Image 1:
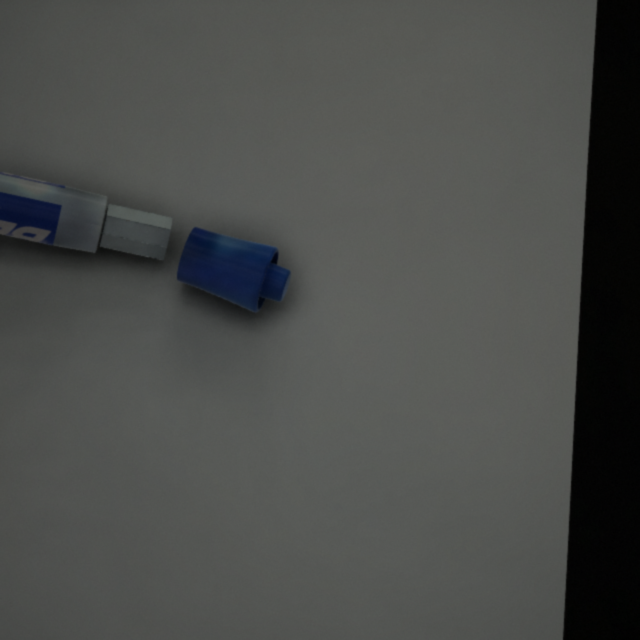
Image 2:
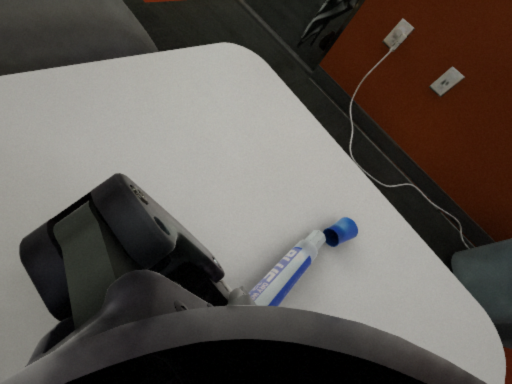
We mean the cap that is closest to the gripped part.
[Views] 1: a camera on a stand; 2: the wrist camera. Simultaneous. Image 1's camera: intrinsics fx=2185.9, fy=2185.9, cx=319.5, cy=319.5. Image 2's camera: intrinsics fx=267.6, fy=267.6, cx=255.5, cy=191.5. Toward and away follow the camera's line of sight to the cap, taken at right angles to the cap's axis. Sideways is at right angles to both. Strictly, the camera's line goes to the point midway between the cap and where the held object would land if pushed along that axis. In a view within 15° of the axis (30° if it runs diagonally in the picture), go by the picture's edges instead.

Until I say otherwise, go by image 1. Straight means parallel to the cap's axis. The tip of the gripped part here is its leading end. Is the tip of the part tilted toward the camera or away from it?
away
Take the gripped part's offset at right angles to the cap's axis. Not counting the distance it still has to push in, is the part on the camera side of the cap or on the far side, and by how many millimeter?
On the far side, 6 mm.
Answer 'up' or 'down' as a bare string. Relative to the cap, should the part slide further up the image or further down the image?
down
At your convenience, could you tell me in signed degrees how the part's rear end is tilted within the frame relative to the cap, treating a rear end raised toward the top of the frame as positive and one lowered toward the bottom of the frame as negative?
-6°
